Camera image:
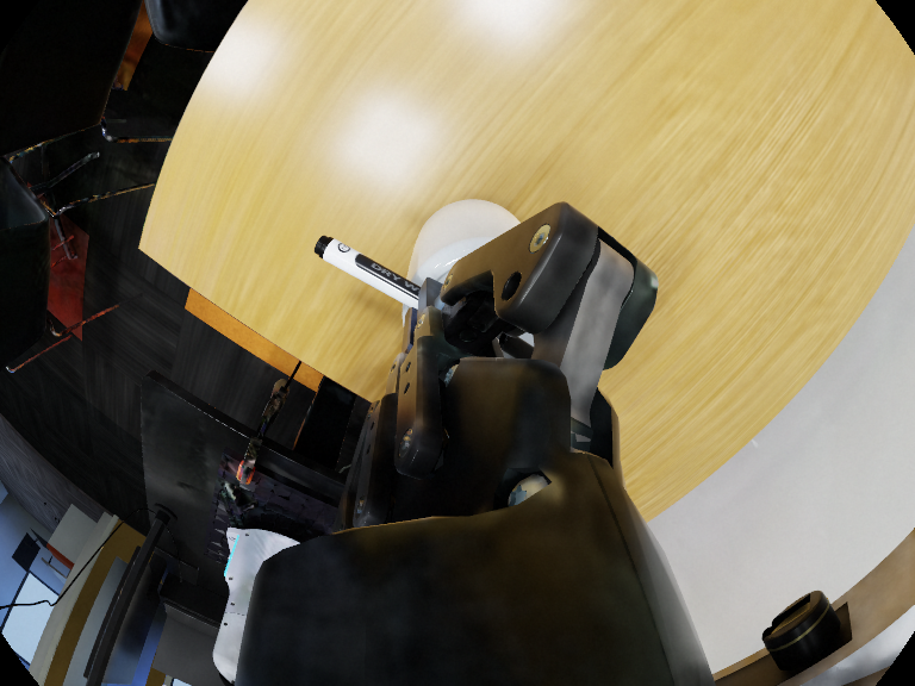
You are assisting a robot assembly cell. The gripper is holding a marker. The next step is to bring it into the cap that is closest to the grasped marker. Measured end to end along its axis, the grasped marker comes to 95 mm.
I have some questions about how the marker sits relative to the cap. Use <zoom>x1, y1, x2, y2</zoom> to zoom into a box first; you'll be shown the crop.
<zoom>460, 270, 580, 390</zoom>
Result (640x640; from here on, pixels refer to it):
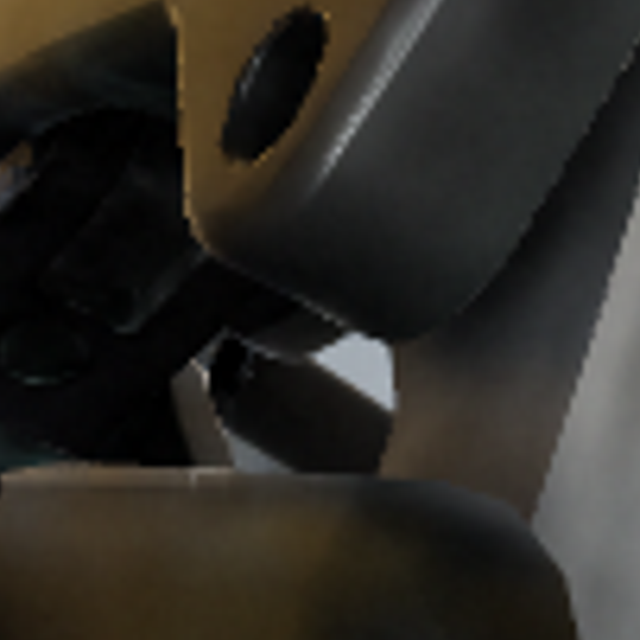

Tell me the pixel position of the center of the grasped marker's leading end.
(237, 415)

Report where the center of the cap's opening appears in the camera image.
(225, 367)

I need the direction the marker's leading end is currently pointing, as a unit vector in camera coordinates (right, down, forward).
[0.86, 0.48, 0.17]

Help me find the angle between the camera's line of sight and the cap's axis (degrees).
68

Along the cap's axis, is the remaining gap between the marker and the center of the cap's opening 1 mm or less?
Yes

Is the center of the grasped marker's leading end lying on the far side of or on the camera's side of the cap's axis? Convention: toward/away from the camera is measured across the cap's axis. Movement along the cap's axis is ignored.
Camera's side

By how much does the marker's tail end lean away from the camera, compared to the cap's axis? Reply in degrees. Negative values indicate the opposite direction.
6

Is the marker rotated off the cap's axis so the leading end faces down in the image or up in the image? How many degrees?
2 deg up

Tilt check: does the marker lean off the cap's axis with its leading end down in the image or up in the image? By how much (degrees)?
2 deg up
